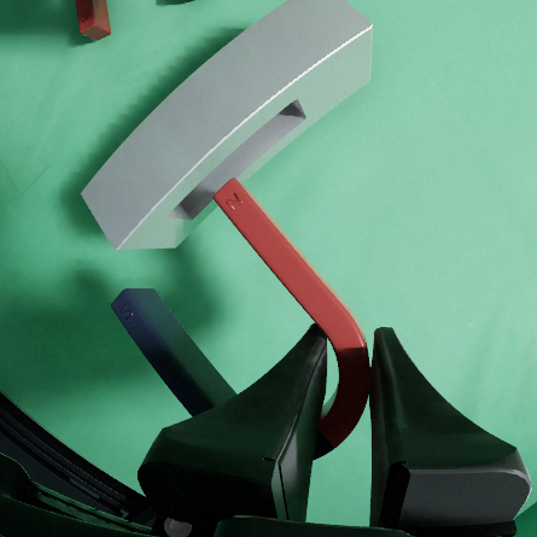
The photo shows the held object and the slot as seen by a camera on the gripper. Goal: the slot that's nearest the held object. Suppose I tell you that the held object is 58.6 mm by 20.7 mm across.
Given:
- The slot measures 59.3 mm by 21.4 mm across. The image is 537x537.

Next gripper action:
Tilt the held object's rear end 5° further from the camera, pivoting on its leading end. Twist it 5° anticlockwise, as seen from its rear end. Move the held object 33 mm to the right and 5 mm further from the camera. Then push it straight in.
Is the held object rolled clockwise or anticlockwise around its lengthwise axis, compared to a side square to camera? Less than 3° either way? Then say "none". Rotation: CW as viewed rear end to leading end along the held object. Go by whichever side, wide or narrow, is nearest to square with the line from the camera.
Anticlockwise
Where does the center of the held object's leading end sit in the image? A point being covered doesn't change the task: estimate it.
(178, 245)
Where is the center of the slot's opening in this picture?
(237, 163)
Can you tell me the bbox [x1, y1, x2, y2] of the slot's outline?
[165, 97, 306, 220]
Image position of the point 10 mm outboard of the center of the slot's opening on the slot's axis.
(254, 183)
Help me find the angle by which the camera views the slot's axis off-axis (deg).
68
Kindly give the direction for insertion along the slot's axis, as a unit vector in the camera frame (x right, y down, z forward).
[-0.64, -0.77, -0.07]
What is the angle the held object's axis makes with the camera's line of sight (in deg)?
68
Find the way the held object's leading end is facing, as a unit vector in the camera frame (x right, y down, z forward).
[-0.65, -0.76, 0.01]
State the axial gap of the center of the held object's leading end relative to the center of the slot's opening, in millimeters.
12
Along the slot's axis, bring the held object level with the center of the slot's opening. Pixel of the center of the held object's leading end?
(159, 219)
